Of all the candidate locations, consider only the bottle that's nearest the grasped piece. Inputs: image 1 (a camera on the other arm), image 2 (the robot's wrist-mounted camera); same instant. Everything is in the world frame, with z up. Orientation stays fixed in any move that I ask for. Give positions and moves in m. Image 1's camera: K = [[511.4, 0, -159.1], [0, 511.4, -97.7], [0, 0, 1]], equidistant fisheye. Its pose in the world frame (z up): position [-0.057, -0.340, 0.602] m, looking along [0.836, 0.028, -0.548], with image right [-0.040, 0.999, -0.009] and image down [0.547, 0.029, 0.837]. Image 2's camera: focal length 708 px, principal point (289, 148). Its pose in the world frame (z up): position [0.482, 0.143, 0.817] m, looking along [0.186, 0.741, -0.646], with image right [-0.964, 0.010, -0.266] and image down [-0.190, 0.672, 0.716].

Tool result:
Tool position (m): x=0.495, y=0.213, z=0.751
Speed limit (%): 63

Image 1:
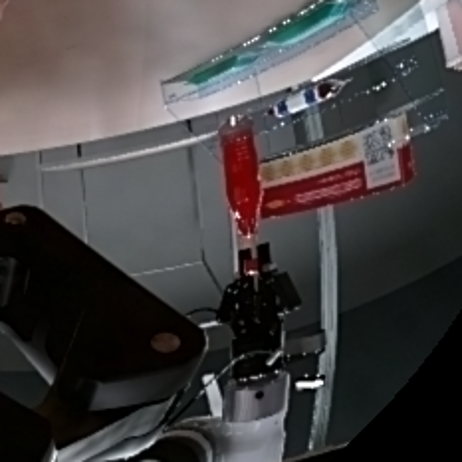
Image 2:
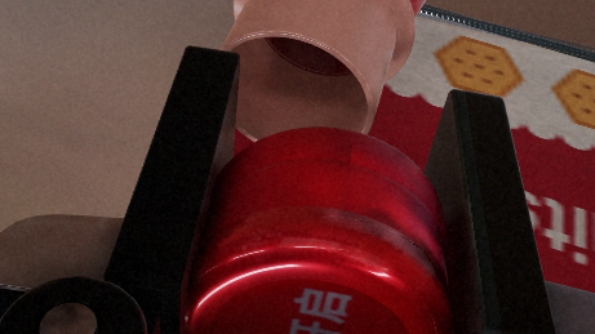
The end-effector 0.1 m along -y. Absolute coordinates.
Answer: x=0.495, y=0.113, z=0.751
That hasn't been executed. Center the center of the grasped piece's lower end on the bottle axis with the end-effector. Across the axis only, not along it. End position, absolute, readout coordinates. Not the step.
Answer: x=0.504, y=0.213, z=0.751
